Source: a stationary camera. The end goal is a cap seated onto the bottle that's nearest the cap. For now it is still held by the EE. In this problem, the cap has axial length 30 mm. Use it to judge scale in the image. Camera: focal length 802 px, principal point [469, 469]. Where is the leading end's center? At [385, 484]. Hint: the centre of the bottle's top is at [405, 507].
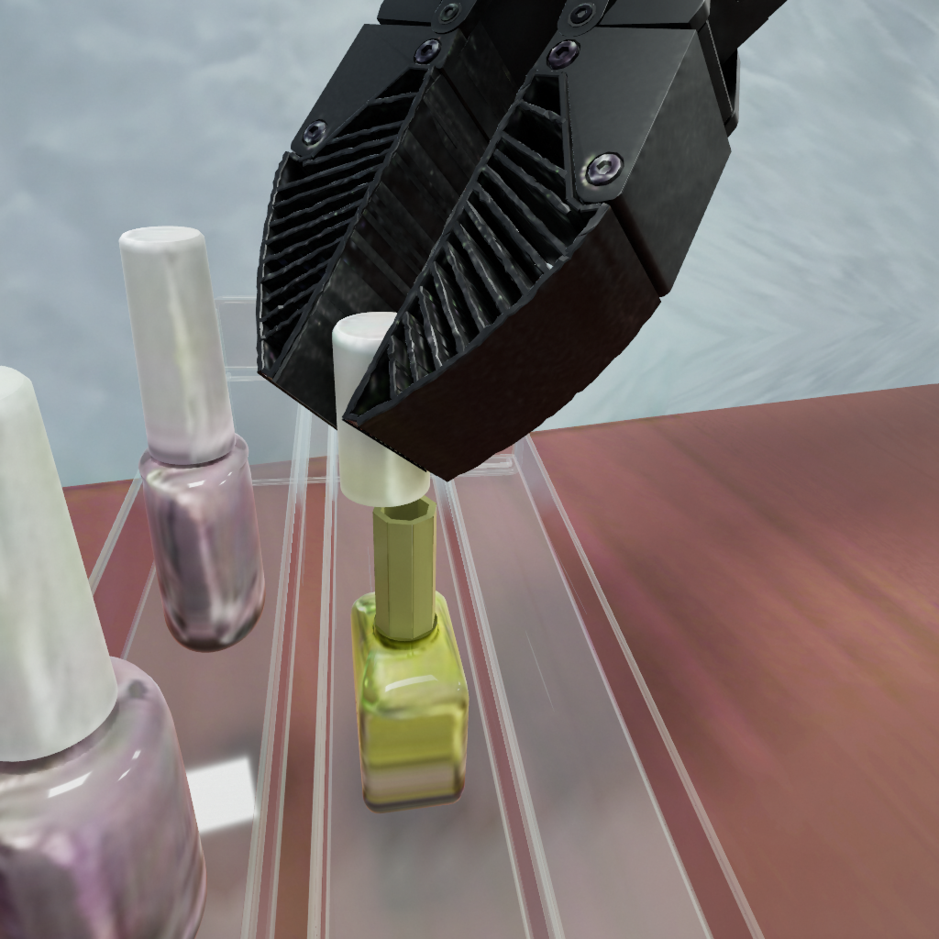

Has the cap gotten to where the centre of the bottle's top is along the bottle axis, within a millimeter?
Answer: No
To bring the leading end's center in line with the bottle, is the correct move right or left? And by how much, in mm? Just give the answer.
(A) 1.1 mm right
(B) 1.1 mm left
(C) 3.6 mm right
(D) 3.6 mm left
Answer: C
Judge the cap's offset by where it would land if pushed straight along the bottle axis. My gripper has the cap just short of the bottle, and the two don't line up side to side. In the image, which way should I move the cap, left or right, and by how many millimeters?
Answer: Right, 3.6 mm
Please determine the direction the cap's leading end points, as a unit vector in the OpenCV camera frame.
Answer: [-0.02, 0.88, 0.48]
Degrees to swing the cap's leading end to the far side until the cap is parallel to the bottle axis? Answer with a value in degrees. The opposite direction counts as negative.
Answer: 0.0
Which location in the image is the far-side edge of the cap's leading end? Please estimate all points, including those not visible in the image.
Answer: [385, 462]
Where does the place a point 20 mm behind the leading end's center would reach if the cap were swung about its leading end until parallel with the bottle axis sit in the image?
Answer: [383, 381]
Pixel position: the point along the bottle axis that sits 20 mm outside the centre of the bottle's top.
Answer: [404, 411]
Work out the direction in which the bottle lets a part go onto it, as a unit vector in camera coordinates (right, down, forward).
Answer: [-0.03, 0.88, 0.48]
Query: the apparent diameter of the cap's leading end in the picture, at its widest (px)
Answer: 89
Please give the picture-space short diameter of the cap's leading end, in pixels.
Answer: 44
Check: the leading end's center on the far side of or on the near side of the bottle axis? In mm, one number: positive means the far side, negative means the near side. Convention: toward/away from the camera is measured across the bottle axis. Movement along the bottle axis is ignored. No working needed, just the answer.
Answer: -2.0
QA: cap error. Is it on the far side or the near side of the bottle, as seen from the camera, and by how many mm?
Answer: Near side, 2.0 mm
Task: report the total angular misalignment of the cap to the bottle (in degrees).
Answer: 0.5
